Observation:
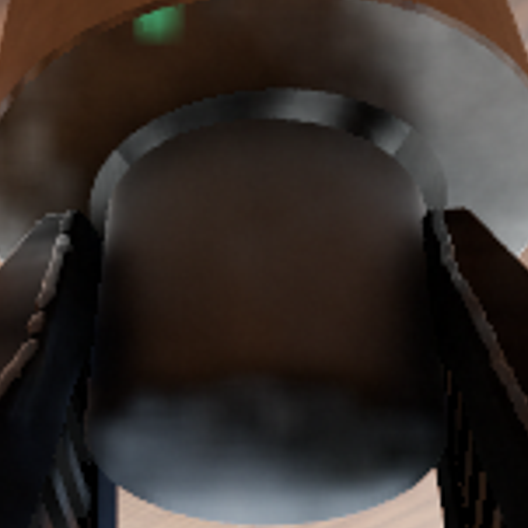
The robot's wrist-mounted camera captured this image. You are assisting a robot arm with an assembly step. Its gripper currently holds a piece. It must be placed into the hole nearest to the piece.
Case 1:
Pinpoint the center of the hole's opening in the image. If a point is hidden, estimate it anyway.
[269, 218]
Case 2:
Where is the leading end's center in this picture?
[266, 230]
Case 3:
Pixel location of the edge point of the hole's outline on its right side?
[446, 202]
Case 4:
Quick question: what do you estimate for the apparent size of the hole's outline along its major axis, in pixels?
356
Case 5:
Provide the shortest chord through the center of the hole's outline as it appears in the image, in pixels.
228
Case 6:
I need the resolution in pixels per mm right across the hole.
9.8
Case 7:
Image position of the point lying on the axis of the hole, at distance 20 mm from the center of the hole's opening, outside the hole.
[282, 385]
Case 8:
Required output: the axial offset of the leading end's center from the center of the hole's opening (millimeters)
1.9
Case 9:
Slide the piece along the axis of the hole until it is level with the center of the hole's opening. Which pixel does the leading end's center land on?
[265, 216]
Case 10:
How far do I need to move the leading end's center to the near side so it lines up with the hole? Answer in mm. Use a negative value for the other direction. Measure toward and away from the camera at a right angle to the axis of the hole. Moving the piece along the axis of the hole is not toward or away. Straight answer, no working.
-0.3
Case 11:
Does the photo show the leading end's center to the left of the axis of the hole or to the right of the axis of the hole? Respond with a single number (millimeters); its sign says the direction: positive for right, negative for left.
-0.4
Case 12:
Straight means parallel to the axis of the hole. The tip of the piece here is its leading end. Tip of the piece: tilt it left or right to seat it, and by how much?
Left by 3°
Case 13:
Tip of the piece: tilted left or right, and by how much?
Right by 3°
